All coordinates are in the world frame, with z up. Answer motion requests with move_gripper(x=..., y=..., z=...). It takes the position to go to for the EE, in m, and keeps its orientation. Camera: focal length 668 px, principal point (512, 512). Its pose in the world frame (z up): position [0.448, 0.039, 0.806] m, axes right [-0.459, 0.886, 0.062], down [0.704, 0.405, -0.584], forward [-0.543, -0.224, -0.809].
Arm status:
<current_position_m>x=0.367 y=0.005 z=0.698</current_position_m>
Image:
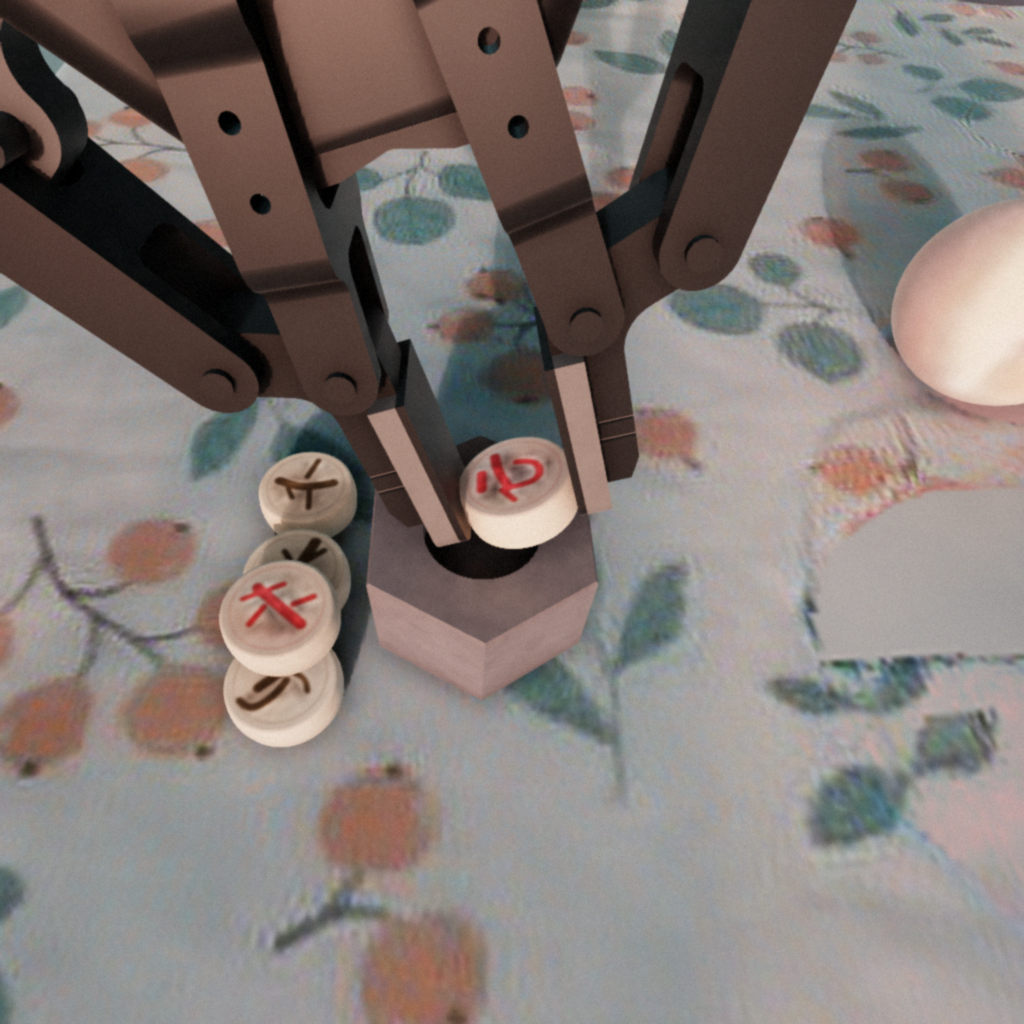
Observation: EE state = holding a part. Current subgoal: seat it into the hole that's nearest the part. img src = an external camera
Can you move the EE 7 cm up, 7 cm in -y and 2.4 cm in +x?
move_gripper(x=0.391, y=-0.065, z=0.768)
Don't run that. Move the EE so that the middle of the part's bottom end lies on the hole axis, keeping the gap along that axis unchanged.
move_gripper(x=0.373, y=-0.002, z=0.698)
